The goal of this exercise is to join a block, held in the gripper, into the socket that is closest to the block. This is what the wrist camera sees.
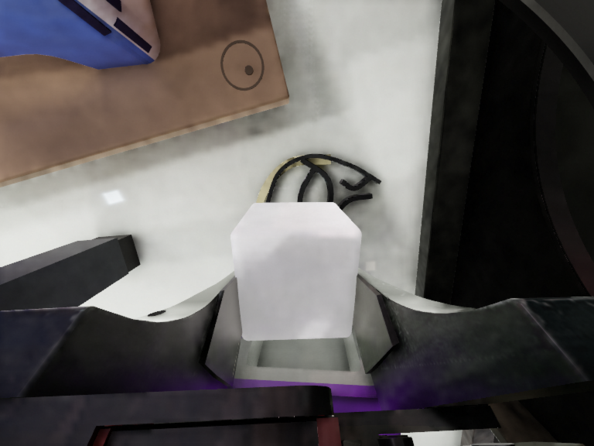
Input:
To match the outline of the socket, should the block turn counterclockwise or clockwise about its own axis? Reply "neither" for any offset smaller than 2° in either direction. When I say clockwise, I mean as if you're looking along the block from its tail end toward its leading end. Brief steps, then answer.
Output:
Across its leading end, its midline runs from (252, 305) to (338, 303)
Matched to the socket, that would run from (253, 303) to (339, 305)
So it's rolled about 5° counterclockwise
So: Clockwise

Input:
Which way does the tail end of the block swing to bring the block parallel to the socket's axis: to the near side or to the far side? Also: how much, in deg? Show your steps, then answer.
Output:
If it were straight, the block would be seen about 53° from end-on
It's seen about 50° from end-on
Its tail end leans 53 - 50 = 3° to the near side, so its leading end points to the far side
So: Far side, 3°

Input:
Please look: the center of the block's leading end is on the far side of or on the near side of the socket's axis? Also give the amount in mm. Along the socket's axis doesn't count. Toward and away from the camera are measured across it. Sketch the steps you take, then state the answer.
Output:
Leading end at (295, 304), socket at (303, 325)
Gap along the axis ≈ 14.5 mm
Pushed straight in, it lands at (295, 320)
Its miss has a component of 5.3 px to the far side
Scale that way ≈ 0.94 px/mm
Offset = 5.3 / 0.94 = 5.6 mm
So: Far side, 5.6 mm

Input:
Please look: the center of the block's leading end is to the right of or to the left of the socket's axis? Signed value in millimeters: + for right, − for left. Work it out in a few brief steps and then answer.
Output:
Leading end at (295, 304), socket at (303, 325)
Gap along the axis ≈ 14.5 mm
Pushed straight in, it lands at (295, 320)
Its miss has a component of 8.0 px left
Scale that way ≈ 1.28 px/mm
Offset = 8.0 / 1.28 = 6.2 mm
So: -6.2

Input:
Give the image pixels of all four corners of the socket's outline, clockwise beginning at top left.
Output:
(266, 296), (343, 299), (362, 372), (244, 366)

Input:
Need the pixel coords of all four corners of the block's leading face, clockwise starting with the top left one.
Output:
(258, 280), (330, 279), (350, 339), (243, 342)

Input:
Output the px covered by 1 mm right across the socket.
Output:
1.3

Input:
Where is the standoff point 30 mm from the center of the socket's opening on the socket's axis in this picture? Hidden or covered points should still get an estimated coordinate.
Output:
(304, 291)

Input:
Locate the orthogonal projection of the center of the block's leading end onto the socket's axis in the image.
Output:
(303, 309)
